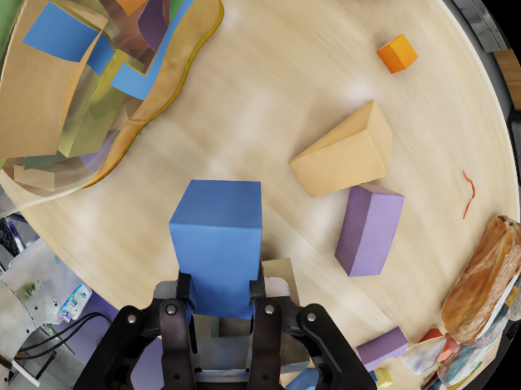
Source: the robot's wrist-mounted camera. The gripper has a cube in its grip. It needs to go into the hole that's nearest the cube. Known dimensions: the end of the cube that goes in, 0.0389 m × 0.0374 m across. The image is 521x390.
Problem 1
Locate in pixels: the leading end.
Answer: (225,293)
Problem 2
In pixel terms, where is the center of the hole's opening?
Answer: (240,308)
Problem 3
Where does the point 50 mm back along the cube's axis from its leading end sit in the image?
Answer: (222,240)
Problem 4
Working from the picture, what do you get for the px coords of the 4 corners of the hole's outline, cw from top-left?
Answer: (213,285), (267,279), (273,332), (210,337)
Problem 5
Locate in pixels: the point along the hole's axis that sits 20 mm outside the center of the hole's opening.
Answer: (236,295)
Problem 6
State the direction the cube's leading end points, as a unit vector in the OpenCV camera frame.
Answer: [0.04, 0.85, 0.52]
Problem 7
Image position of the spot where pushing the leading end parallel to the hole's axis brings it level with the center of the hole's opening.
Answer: (230,303)
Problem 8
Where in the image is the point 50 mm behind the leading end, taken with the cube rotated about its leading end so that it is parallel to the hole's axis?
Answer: (206,246)
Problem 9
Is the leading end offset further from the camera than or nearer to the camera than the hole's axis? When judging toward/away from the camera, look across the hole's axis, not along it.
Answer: Further
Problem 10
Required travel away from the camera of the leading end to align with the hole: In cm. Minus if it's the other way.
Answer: -0.65
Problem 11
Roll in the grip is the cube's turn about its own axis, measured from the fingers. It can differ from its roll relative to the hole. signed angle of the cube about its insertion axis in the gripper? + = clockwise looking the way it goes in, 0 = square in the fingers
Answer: +7°
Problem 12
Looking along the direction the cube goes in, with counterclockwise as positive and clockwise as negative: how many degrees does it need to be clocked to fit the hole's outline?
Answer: 6°
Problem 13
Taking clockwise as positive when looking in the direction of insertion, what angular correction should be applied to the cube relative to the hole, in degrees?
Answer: -6°
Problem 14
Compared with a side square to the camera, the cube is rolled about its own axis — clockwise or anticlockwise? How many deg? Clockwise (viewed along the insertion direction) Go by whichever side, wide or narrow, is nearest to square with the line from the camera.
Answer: Clockwise, 10°
